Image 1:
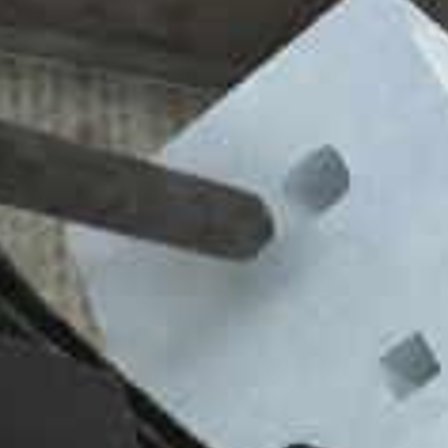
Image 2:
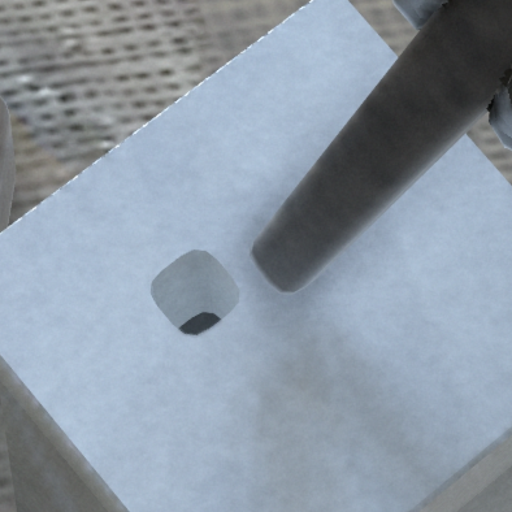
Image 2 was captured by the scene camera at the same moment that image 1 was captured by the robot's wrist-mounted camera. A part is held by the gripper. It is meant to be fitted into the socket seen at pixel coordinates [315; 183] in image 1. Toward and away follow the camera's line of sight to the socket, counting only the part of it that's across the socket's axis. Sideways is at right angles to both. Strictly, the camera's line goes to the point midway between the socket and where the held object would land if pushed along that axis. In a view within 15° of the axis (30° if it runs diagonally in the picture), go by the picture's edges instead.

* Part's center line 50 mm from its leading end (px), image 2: (422, 109)
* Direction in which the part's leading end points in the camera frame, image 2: [-0.27, 0.13, 0.95]
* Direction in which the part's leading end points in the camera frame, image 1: [0.76, 0.19, 0.62]
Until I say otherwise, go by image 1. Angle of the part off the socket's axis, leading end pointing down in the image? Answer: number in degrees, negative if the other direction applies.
-12
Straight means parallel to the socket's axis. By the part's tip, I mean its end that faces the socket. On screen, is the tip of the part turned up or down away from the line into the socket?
up
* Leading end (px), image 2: (286, 258)
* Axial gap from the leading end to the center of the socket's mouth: 10.0 mm
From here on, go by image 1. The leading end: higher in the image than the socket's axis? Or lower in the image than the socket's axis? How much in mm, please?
Lower, 8.5 mm
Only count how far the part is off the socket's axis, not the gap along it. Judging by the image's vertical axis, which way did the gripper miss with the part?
Down
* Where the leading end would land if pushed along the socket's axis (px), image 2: (286, 285)
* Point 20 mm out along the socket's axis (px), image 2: (186, 234)
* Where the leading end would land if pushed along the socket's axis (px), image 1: (302, 262)
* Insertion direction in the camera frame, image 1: [0.68, 0.39, 0.63]
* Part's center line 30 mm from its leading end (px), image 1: (55, 177)
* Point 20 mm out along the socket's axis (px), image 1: (215, 112)
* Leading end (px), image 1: (252, 230)
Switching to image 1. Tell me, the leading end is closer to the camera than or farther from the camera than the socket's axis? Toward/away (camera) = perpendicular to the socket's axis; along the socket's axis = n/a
Closer
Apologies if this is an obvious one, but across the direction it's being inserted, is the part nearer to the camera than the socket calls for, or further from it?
nearer
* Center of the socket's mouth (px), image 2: (195, 292)
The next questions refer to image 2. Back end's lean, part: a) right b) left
a
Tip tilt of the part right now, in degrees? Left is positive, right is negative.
+11°
